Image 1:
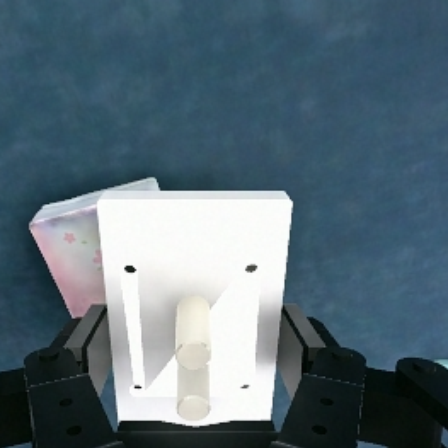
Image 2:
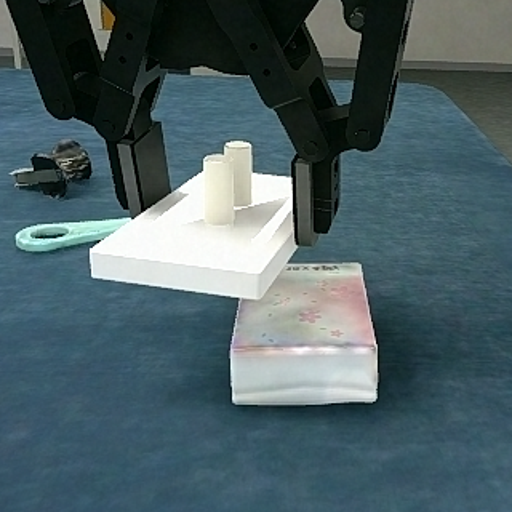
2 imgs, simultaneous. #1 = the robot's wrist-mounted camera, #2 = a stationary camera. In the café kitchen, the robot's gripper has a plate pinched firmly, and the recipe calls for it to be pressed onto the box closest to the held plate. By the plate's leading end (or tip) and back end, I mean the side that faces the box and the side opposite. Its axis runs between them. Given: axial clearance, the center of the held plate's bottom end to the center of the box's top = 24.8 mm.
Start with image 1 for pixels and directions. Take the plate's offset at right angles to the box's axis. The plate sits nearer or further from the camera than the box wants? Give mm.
Nearer, 4.9 mm.
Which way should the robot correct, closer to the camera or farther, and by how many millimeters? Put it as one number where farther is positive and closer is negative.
+4.9 mm
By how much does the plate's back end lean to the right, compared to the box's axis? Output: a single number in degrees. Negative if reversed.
-0.9
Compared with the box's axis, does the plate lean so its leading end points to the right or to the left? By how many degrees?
0.9 deg right
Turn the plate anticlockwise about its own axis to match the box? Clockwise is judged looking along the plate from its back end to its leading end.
Yes
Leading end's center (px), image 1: (194,318)
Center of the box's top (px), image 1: (121,287)
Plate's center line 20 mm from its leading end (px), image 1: (194,353)
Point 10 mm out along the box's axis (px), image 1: (117,299)
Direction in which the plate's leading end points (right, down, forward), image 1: [-0.01, -0.41, 0.91]
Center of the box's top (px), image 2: (303,299)
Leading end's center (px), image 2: (228,234)
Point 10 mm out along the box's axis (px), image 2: (303,276)
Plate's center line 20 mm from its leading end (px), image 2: (228,186)
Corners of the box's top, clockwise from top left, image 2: (243,261), (360,261), (377,346), (227,349)
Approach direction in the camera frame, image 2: [-0.04, 0.95, 0.31]
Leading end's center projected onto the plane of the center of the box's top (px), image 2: (230,290)
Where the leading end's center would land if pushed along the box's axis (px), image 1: (193,285)
